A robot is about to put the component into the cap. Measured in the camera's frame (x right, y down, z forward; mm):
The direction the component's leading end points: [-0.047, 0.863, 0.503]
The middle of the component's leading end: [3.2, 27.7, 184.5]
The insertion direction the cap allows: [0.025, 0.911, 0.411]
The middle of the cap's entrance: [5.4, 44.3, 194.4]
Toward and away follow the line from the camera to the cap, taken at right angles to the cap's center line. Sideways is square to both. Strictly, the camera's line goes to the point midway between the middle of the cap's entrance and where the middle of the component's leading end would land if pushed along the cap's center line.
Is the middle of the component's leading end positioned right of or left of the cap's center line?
left
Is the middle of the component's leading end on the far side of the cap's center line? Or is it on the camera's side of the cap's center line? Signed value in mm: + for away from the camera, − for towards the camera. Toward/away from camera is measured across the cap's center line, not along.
-2.2
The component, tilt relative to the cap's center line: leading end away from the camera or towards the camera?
away
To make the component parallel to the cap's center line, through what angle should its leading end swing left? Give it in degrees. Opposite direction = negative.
-4
